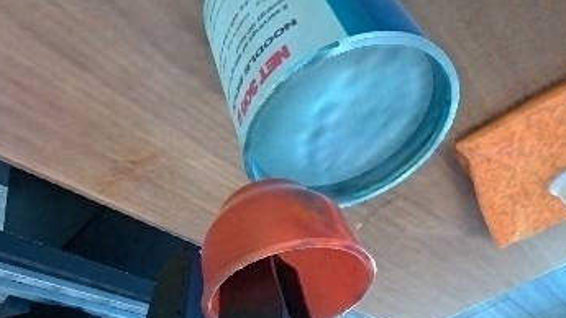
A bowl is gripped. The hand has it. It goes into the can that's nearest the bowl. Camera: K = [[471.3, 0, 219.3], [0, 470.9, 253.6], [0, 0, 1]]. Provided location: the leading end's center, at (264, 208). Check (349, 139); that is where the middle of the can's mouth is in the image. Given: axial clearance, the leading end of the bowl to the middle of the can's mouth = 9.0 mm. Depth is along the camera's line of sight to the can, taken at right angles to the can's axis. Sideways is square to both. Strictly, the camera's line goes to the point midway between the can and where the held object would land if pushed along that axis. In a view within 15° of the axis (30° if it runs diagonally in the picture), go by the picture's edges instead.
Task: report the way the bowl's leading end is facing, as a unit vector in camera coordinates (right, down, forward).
[-0.16, -0.80, 0.58]

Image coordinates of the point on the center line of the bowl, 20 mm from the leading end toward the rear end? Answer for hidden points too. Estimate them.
(279, 261)

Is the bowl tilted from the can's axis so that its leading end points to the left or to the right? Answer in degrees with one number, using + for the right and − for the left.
0.8

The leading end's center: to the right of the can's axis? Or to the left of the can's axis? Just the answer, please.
Left

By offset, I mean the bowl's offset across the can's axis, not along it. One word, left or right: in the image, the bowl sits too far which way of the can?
left

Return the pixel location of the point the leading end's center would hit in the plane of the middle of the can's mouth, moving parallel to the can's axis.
(257, 187)

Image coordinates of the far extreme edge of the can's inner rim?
(364, 197)

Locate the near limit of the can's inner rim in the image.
(328, 58)

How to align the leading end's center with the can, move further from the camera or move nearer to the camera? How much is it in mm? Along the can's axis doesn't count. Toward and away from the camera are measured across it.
3.3 mm nearer

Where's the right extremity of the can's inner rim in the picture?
(452, 95)

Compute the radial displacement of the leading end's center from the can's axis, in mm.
30.9
